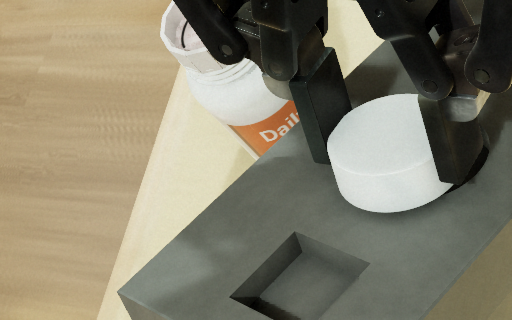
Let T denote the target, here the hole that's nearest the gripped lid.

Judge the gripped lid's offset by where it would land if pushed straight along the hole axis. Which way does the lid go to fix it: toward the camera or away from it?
Away from the camera, 7 mm.

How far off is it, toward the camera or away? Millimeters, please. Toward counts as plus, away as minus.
+7 mm

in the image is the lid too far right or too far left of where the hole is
too far left

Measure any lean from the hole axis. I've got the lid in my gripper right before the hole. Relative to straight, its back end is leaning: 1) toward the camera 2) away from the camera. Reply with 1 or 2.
2
